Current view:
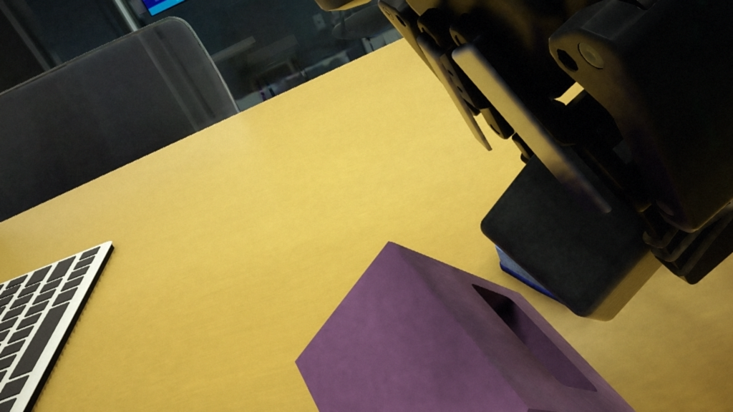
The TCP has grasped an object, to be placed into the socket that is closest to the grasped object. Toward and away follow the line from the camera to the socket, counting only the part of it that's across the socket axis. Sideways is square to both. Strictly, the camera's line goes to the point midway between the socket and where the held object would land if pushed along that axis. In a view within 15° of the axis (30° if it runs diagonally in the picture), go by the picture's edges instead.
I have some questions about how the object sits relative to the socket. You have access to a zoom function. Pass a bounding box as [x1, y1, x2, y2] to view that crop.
[340, 30, 710, 400]
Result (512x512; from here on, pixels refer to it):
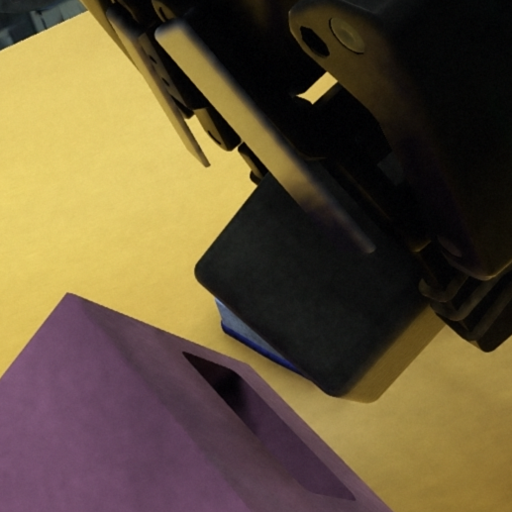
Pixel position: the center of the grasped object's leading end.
(274, 340)
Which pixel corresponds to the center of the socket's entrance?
(266, 422)
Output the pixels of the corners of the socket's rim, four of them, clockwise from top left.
(176, 348), (235, 370), (361, 502), (306, 491)
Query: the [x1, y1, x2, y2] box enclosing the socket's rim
[176, 348, 361, 502]
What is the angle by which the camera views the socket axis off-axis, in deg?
77
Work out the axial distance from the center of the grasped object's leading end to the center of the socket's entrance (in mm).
20.0
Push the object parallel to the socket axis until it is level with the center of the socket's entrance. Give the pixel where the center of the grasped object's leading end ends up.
(224, 397)
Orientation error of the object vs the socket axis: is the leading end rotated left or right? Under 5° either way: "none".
none
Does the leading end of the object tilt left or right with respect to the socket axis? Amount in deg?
1° right
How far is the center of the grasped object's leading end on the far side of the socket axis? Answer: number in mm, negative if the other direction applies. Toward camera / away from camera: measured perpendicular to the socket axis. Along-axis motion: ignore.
-9.2
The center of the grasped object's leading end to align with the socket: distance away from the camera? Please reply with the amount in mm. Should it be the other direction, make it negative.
9.2
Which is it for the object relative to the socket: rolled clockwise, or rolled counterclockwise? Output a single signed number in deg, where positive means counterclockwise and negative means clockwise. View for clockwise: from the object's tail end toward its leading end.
8
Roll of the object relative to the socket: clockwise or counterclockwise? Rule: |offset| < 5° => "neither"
counterclockwise
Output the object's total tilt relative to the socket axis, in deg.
1
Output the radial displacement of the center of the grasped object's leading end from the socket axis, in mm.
15.2
